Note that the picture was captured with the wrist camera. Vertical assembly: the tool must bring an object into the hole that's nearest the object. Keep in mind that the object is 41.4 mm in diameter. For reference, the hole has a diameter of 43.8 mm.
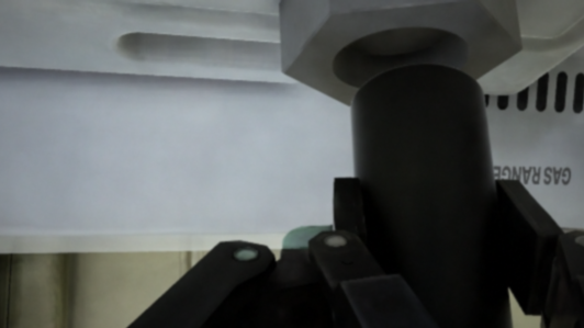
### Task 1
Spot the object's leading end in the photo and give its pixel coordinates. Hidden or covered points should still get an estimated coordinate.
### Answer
(416, 103)
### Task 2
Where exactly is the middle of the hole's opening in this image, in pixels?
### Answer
(400, 62)
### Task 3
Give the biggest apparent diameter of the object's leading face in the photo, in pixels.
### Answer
133 px
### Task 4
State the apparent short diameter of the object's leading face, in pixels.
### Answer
78 px
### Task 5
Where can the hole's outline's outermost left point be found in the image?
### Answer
(332, 71)
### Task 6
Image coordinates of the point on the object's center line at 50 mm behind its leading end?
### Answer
(428, 254)
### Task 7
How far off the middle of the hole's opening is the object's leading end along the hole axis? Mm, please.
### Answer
14.9 mm
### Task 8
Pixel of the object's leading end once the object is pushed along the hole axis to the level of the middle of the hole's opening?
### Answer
(411, 59)
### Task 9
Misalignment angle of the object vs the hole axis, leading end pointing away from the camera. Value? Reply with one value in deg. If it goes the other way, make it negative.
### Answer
13.8
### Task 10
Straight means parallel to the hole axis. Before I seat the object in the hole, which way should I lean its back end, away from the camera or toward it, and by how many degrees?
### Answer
Away from the camera, by 13.8 degrees.
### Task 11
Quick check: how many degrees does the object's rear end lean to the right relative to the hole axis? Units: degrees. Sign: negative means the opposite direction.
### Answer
-0.6
